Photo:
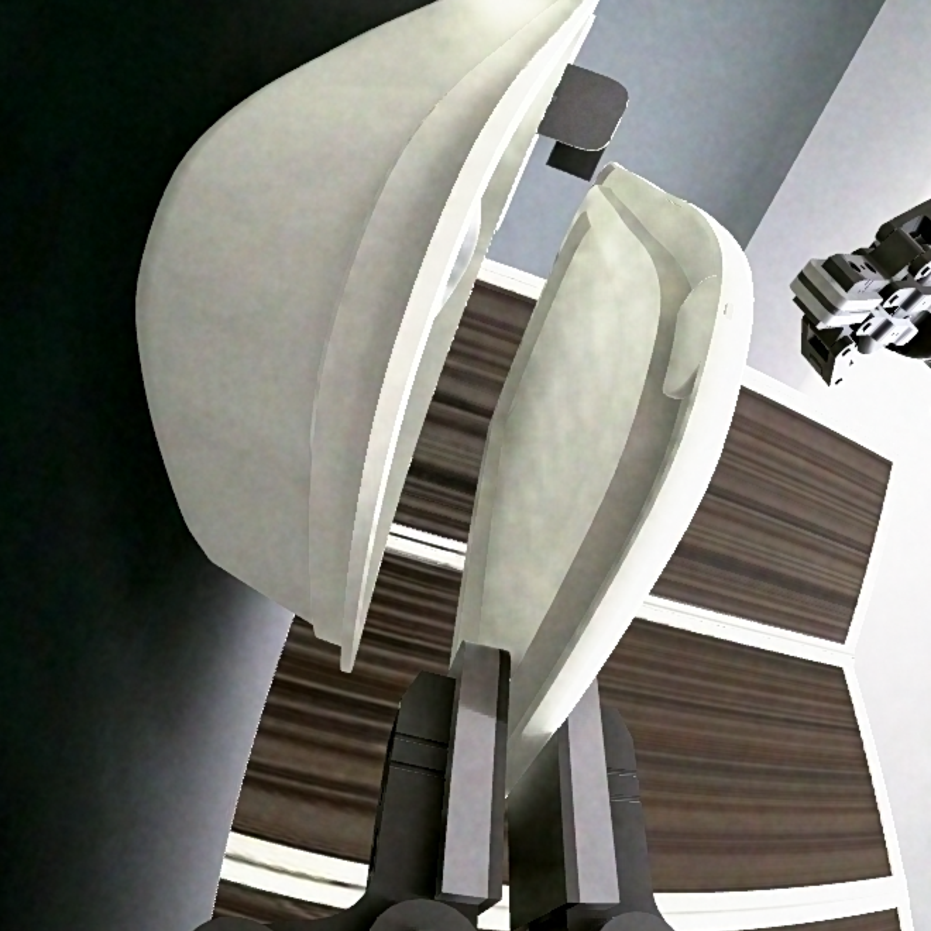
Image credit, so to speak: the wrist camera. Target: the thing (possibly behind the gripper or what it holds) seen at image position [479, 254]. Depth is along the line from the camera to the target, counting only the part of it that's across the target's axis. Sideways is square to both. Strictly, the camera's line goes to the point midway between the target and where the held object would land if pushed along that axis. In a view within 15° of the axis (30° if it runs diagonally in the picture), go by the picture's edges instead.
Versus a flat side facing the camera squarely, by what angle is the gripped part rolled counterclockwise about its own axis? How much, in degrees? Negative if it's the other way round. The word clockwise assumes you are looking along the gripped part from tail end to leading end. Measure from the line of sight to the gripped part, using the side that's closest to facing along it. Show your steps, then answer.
Across its leading end, its midline runs from (465, 553) to (626, 173)
Square to the camera, that would run from (461, 596) to (608, 184)
So it's rolled about 24° counterclockwise
Answer: 24
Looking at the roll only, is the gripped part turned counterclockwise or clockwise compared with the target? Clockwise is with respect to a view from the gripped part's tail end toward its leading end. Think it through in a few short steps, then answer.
Across its leading end, its midline runs from (465, 553) to (626, 173)
Matched to the target, that would run from (475, 503) to (631, 197)
So it's rolled about 21° clockwise
Answer: Clockwise
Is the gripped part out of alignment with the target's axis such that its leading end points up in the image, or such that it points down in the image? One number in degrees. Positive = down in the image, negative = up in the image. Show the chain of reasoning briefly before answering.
Leading end at (530, 388)
10 mm back along its center line: (565, 401)
If it were straight, that would be at (565, 401)
The difference has a component of 0.1 px up in the image
At about 3.76 px/mm, that's 0.1 / 3.76 = 0.0 mm
Its tail end leans asin(0.0 / 10) = 0° that way
Answer: 0
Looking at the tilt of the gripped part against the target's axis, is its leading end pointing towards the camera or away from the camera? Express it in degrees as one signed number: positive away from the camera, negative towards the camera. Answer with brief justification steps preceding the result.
Leading end at (530, 388)
10 mm back along its center line: (565, 401)
If it were straight, that would be at (565, 401)
The difference has a component of 0.1 px towards the camera
At about 0.83 px/mm, that's 0.1 / 0.83 = 0.1 mm
Its tail end leans asin(0.1 / 10) = 1° that way, so its leading end points away from the camera
Answer: 1
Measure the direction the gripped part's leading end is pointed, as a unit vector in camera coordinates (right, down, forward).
[-0.92, -0.27, -0.29]
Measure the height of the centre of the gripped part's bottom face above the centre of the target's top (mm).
24.1 mm
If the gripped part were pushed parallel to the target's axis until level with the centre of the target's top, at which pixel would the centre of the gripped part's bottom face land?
(442, 359)
